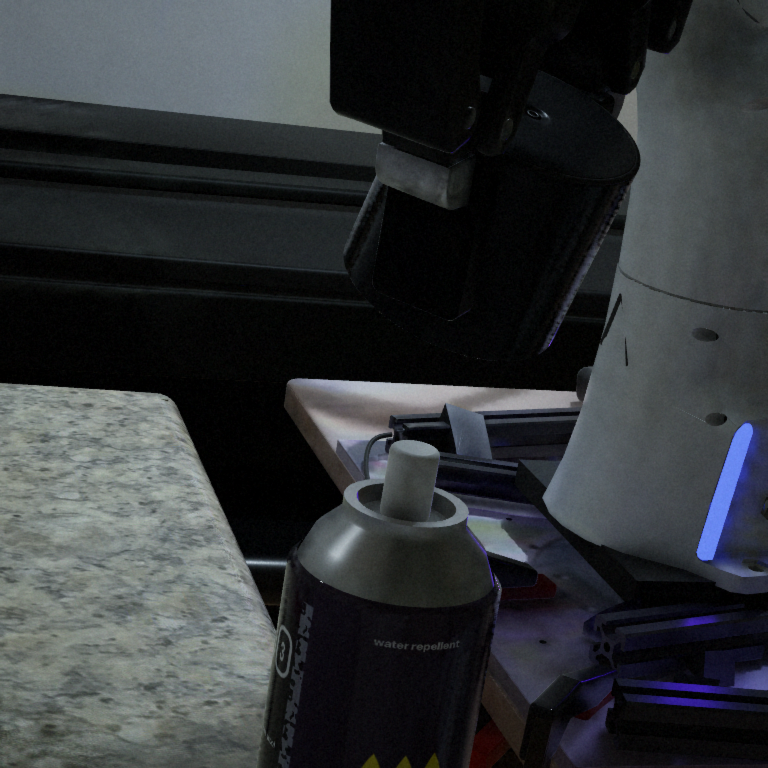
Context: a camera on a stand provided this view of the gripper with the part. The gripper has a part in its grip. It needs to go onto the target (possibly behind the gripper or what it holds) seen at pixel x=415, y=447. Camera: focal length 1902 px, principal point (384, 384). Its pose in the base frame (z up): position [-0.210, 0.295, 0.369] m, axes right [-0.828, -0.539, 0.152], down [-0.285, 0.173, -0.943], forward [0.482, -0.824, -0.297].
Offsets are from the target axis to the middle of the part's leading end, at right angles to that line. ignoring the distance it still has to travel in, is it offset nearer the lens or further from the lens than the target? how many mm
nearer the lens, 2 mm
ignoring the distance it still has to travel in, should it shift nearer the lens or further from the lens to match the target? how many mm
further from the lens, 2 mm
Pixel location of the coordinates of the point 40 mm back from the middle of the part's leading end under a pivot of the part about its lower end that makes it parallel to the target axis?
(479, 117)
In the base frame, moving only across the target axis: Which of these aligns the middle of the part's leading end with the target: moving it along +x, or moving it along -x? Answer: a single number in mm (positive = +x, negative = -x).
3
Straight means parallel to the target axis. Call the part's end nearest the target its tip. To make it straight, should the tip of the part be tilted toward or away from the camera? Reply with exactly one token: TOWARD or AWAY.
TOWARD
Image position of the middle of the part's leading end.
(450, 289)
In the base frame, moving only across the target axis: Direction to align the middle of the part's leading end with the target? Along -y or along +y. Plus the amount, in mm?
-y, 1 mm
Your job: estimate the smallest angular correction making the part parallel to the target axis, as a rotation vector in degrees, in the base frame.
[6, 19, 0]
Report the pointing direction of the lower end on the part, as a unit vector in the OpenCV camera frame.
[-0.36, 0.77, 0.53]
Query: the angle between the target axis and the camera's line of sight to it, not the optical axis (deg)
71 degrees
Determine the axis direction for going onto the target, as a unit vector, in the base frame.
[0.00, 0.00, -1.00]
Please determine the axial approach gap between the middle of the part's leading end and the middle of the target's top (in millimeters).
39 mm
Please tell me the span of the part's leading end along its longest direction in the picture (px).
228 px
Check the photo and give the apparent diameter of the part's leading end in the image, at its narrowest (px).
108 px
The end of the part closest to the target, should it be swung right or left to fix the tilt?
It should be swung right.
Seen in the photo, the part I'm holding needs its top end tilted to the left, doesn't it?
Yes
